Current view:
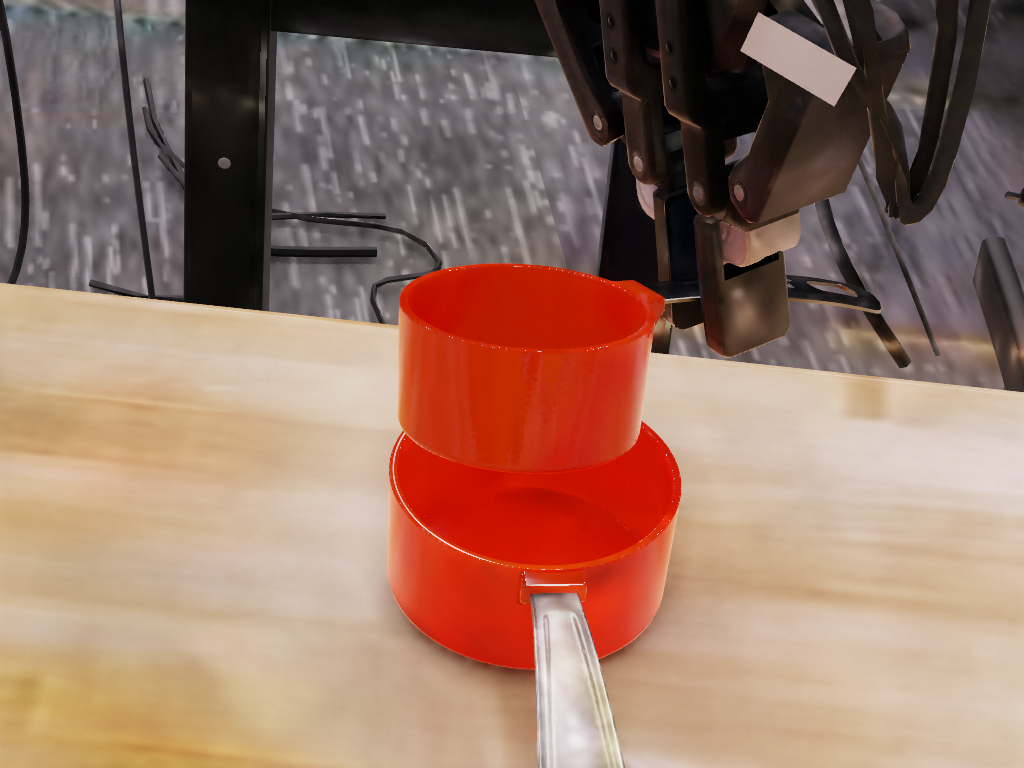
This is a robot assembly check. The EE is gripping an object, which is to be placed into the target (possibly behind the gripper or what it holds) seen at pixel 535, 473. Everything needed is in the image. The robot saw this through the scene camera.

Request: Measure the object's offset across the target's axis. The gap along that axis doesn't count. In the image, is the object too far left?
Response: Yes

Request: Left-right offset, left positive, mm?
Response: 5.4 mm

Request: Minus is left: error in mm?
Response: -5.4 mm

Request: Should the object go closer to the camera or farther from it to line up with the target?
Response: Closer

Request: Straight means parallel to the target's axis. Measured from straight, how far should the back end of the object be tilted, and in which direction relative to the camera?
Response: 15°, toward the camera

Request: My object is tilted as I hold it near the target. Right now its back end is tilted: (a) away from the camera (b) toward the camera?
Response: a
